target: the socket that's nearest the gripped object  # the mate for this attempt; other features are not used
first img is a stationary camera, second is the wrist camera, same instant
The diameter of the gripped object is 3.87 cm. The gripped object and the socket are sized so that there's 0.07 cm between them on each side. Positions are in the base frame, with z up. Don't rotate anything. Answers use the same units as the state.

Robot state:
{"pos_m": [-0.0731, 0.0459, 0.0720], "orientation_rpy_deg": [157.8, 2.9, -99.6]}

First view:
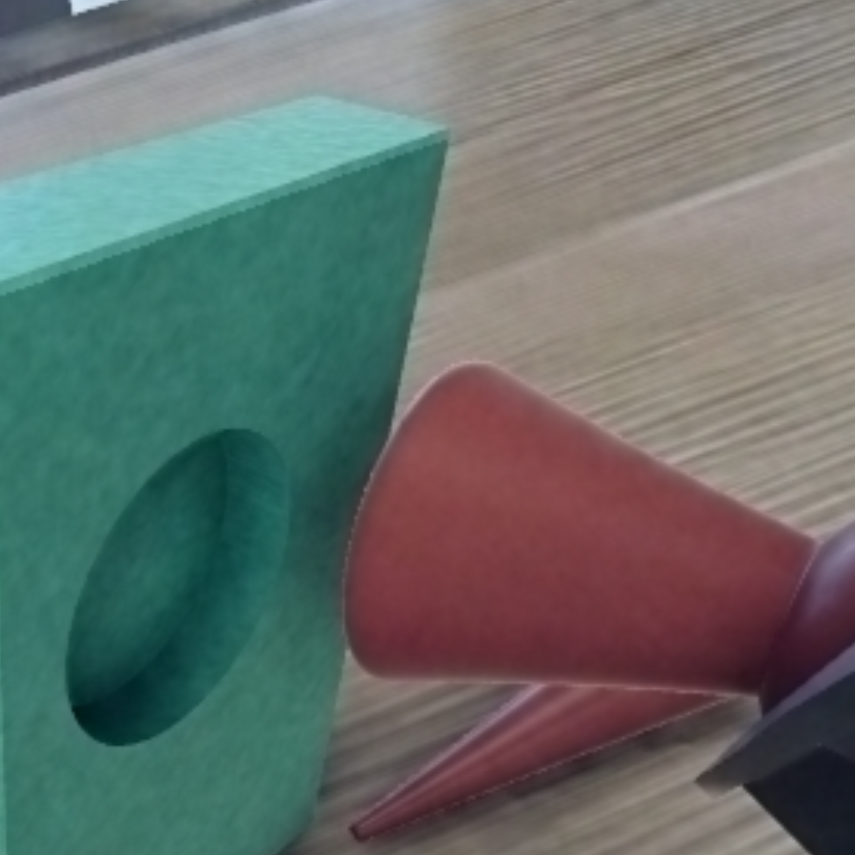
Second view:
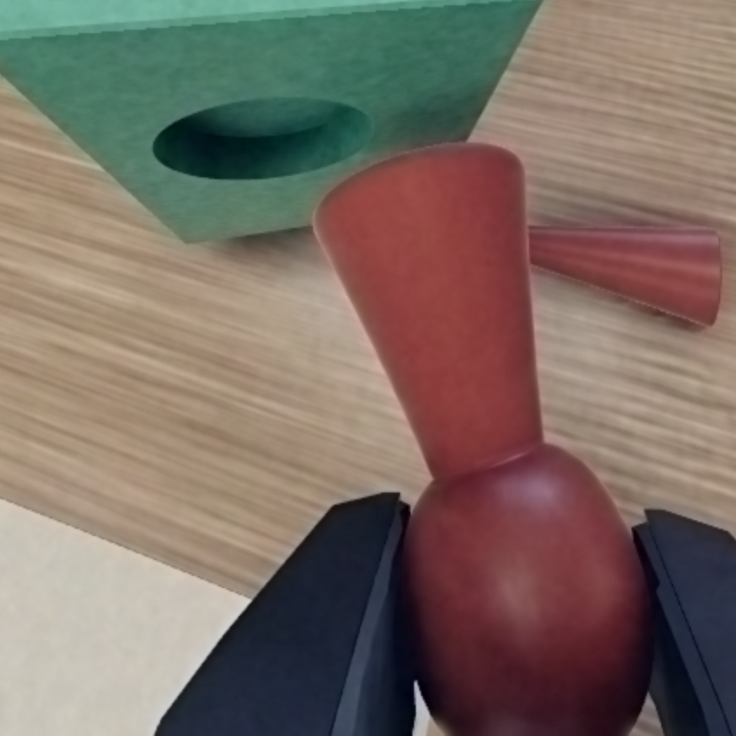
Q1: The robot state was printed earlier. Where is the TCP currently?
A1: [-0.0731, 0.0459, 0.0720]
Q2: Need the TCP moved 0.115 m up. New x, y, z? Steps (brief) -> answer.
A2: Now at [-0.0731, 0.0459, 0.0720]
Move by [0.0000, 0.0000, 0.1150]
x: -0.0731 + 0.0000 = -0.0731
y: 0.0459 + 0.0000 = 0.0459
z: 0.0720 + 0.1150 = 0.1870
Final answer: [-0.0731, 0.0459, 0.1870]
